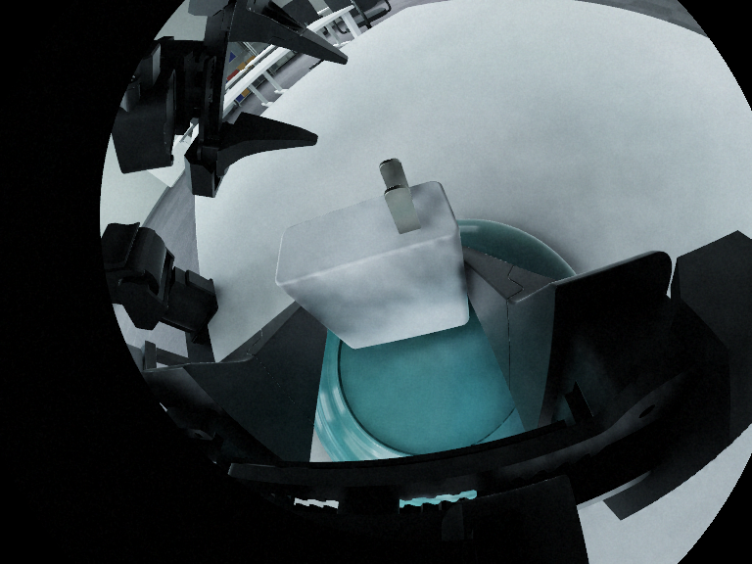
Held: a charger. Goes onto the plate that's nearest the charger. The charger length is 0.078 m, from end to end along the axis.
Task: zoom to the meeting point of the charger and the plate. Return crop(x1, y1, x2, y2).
crop(210, 110, 620, 520)
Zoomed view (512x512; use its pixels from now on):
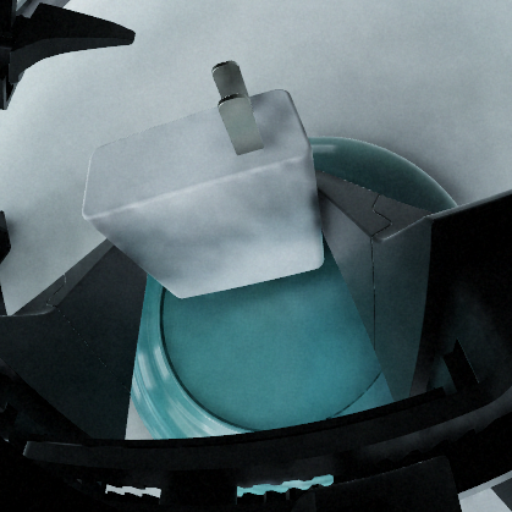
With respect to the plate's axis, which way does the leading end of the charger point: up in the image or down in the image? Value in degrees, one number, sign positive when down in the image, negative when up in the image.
5
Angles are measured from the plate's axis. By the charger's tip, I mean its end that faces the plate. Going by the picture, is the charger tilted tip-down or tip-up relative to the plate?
tip-down
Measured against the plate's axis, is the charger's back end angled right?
yes
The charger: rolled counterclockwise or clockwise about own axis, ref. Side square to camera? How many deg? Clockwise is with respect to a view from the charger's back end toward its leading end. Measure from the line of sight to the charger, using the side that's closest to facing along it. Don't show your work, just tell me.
18° clockwise
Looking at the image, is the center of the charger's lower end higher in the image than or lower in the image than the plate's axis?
higher
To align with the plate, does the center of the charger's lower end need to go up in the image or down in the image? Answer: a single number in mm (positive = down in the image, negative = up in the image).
16.4
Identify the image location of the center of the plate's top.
(272, 298)
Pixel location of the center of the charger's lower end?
(243, 254)
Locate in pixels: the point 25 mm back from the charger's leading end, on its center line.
(225, 222)
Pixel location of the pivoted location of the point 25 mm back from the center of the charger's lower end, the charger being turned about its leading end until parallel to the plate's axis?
(213, 230)
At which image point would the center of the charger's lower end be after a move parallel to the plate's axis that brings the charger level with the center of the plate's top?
(252, 261)
